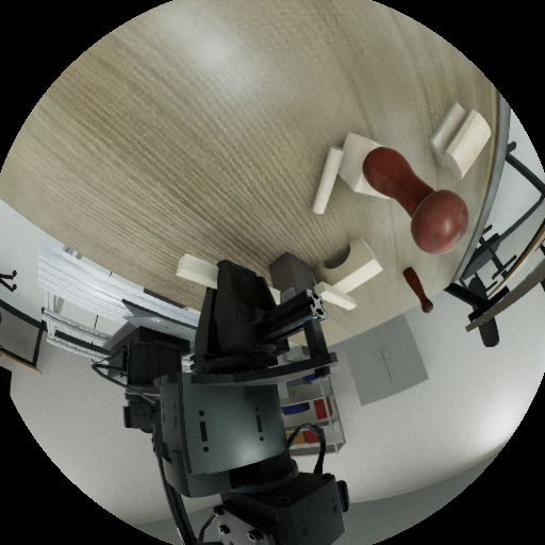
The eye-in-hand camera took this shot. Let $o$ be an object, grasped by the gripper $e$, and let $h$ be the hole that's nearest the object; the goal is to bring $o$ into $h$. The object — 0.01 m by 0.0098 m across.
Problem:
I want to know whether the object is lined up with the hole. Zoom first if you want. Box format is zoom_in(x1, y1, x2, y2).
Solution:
zoom_in(220, 260, 330, 370)
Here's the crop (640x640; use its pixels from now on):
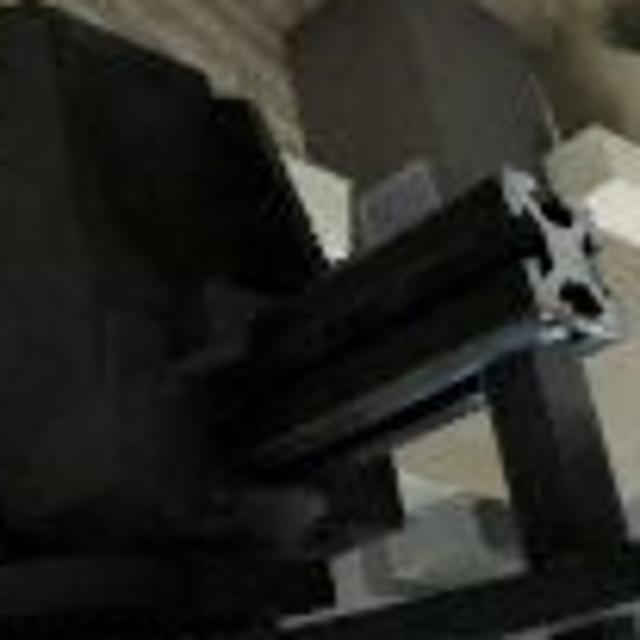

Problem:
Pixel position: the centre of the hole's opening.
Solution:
[400, 219]

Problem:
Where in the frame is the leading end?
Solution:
[321, 226]

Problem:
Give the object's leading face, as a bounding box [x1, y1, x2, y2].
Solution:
[292, 177, 351, 273]

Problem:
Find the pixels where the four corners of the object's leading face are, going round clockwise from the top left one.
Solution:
[294, 197], [351, 177], [351, 257], [292, 273]

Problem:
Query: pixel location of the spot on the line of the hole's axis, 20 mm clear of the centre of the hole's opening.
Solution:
[291, 181]

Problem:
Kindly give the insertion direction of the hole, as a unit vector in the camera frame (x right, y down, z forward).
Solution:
[0.71, 0.32, 0.63]

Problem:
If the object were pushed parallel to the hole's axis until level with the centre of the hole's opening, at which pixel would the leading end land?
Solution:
[406, 253]

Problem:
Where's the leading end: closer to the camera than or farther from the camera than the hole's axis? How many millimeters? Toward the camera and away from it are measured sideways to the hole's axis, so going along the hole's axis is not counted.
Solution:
closer, 3 mm

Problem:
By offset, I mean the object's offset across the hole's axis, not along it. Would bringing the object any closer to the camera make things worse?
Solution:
Yes

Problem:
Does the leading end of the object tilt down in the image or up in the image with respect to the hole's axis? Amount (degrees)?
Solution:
Unclear from this view: probably between 11 degrees up and 18 degrees down. I'd look again from closer, or from another side.

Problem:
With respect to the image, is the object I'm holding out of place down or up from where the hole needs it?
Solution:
down

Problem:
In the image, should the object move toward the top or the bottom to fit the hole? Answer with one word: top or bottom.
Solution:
top

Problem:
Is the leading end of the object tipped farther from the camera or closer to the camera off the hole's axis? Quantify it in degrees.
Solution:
Unclear from this view: probably between 14 degrees closer and 14 degrees farther. A closer look or another angle would help.

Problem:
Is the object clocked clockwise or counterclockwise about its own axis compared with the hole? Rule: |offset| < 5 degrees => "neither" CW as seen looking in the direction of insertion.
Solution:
clockwise

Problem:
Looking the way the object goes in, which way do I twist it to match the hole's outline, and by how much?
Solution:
Counterclockwise, 15°

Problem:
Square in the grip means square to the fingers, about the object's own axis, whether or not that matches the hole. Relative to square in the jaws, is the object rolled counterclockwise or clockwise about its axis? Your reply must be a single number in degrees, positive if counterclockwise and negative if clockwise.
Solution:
-14

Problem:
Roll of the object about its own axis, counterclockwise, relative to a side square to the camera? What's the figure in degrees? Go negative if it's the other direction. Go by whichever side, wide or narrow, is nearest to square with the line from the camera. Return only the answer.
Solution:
26
